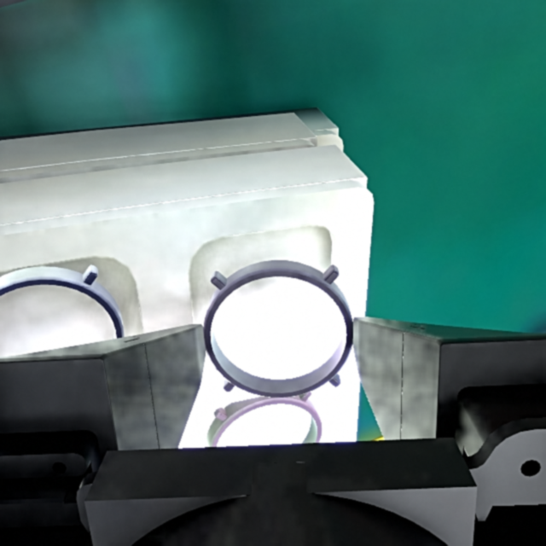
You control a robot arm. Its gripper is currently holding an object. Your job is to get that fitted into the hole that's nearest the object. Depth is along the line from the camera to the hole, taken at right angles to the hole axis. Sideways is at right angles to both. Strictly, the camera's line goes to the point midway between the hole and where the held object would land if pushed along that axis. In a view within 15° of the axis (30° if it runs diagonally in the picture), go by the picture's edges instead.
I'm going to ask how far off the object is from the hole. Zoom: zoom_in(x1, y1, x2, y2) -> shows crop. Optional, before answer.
zoom_in(170, 160, 430, 420)
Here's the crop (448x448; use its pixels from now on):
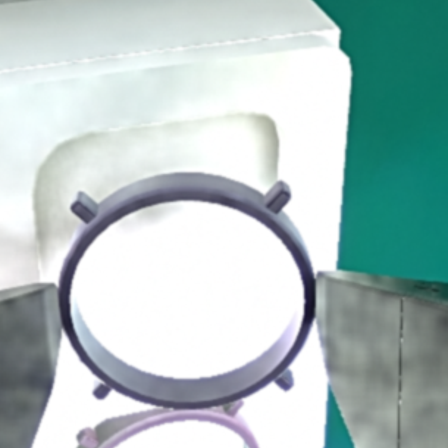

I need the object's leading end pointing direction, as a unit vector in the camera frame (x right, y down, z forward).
[0.01, -0.43, 0.90]

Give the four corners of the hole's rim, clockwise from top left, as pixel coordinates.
x=25, y=139, x=296, y=101, x=282, y=323, x=47, y=369

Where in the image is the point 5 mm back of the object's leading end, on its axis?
x=187, y=299

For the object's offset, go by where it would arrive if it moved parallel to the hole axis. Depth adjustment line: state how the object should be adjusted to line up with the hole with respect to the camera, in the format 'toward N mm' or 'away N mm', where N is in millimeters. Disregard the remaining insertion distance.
toward 0.8 mm

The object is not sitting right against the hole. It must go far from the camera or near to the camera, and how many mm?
Near to the camera, by 0.8 mm.

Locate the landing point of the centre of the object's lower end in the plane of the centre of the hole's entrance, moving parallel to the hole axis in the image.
x=167, y=245

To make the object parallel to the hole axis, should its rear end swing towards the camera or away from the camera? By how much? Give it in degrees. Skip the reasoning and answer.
12.0° away

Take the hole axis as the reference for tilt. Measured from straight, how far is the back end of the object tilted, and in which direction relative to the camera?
12.0°, toward the camera

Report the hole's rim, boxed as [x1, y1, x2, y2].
[25, 101, 296, 369]

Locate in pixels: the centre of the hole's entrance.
x=166, y=242

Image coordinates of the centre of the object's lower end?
x=186, y=284

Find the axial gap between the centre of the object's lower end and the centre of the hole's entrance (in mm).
13.4
